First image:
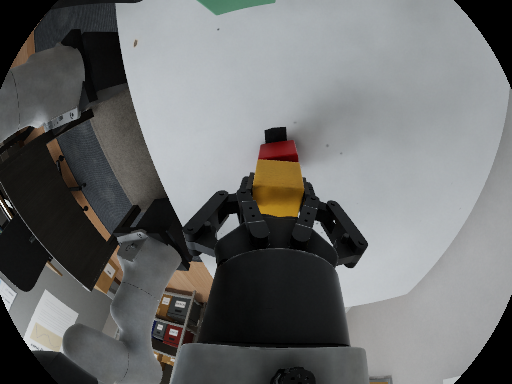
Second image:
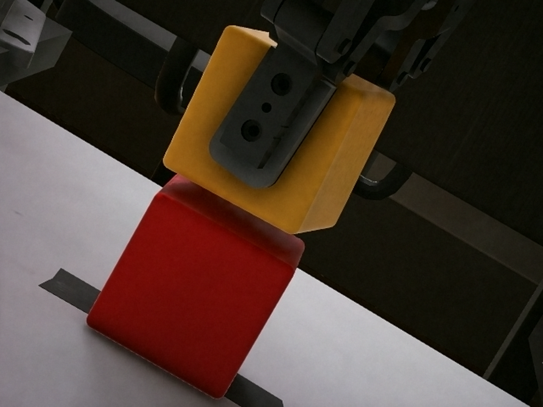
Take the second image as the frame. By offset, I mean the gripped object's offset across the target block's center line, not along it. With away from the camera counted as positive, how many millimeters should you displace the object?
-3.9 mm
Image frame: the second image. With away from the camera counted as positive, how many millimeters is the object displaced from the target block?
3.9 mm
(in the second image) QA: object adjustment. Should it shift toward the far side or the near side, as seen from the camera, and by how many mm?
Near side, 3.9 mm
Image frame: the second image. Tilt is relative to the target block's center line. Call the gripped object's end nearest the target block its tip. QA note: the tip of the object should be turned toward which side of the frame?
Left
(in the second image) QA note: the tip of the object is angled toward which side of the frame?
Right
